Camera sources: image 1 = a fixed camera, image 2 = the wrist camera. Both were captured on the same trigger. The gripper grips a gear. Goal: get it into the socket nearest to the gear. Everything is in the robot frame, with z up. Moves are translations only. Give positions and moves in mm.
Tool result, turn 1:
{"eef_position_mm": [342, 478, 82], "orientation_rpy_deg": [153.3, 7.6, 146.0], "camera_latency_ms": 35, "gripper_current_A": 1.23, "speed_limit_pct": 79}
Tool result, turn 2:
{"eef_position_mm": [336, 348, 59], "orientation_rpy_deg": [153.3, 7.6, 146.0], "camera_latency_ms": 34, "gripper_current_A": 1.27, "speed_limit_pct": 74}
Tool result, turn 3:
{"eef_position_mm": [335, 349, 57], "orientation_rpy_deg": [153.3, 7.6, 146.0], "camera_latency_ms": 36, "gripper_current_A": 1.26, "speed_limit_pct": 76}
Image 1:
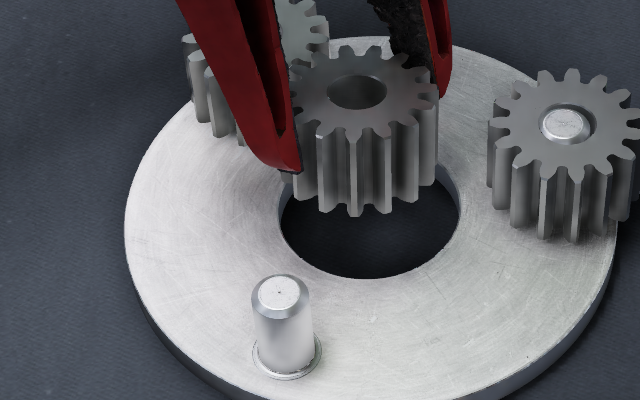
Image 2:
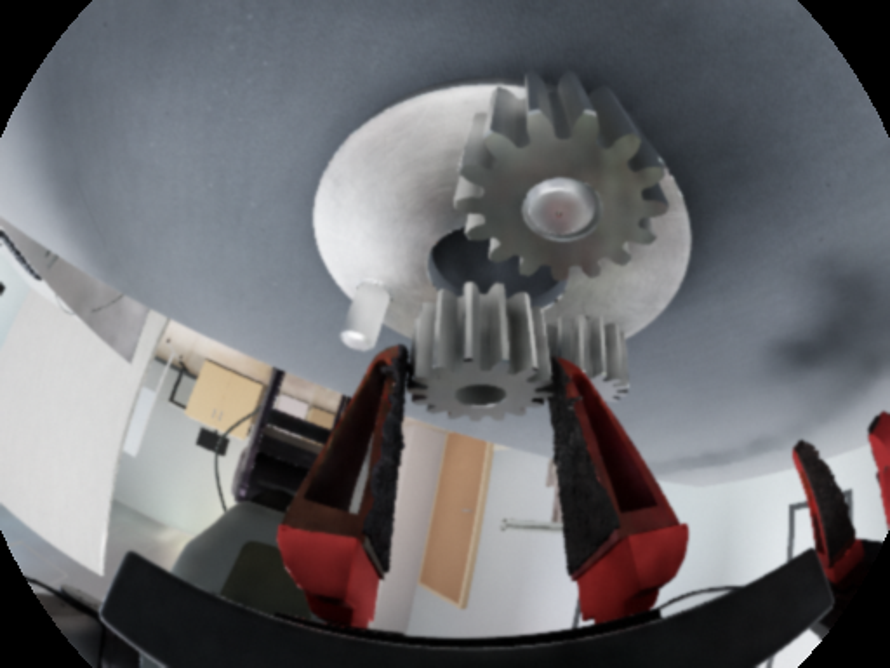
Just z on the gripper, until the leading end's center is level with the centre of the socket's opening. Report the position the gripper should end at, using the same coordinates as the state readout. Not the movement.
[335, 349, 36]
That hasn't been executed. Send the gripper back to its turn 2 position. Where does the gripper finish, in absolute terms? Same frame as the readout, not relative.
[336, 348, 59]
